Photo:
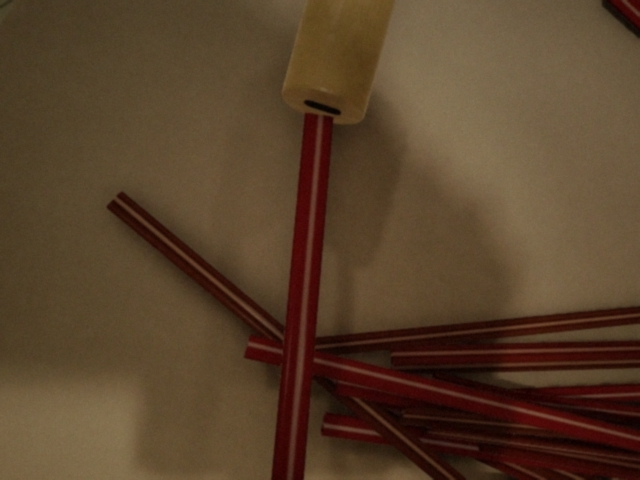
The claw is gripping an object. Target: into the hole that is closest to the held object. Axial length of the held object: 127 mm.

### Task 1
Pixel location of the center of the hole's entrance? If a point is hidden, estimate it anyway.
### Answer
(322, 107)
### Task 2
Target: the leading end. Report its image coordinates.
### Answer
(318, 116)
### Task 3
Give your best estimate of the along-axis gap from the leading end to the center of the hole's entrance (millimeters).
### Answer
3.1 mm
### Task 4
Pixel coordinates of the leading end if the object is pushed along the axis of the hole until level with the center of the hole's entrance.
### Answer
(322, 101)
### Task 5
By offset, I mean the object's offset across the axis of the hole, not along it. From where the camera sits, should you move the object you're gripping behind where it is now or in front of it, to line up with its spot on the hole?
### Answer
Behind
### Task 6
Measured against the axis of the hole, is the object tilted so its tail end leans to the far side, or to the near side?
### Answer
Near side
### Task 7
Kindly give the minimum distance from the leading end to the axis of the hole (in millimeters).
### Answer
3.7 mm
